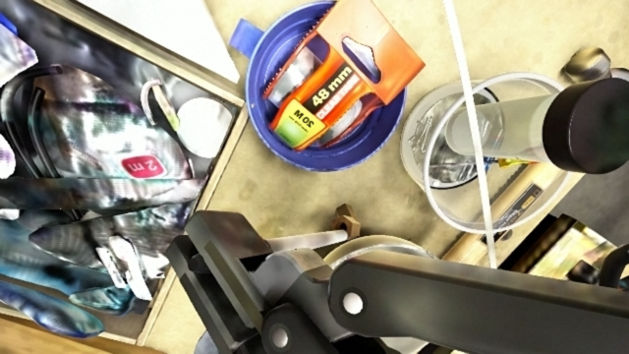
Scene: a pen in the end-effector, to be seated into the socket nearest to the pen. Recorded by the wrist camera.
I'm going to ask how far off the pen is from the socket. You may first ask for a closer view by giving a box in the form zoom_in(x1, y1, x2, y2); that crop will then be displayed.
zoom_in(290, 180, 390, 280)
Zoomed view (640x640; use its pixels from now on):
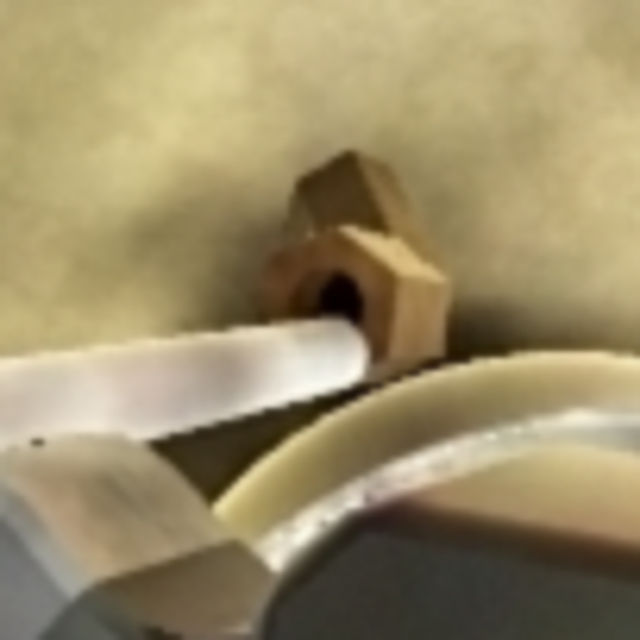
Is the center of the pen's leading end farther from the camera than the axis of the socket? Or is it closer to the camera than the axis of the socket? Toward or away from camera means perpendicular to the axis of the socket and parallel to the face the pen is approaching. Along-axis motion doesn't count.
closer
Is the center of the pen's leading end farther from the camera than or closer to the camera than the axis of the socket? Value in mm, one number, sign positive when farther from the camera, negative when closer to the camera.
-1.4
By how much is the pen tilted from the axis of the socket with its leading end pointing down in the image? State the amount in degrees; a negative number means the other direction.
-3
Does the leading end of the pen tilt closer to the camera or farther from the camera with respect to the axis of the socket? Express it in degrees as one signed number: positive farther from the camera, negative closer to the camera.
1
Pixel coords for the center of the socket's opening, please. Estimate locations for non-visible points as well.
(326, 305)
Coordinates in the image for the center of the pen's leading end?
(334, 353)
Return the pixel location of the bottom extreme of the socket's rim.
(325, 344)
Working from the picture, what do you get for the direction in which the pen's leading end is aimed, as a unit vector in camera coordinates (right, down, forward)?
[0.38, 0.14, 0.91]
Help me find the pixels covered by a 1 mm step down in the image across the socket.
8.4
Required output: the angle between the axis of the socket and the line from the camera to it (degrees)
17
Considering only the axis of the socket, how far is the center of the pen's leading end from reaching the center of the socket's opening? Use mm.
Unclear at this size: roughly 0 to 4 mm. A closer look would settle it.
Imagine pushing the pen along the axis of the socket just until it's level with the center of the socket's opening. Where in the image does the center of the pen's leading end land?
(336, 353)
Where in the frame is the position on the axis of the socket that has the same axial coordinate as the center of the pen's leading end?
(324, 305)
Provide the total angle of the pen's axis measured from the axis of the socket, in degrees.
3
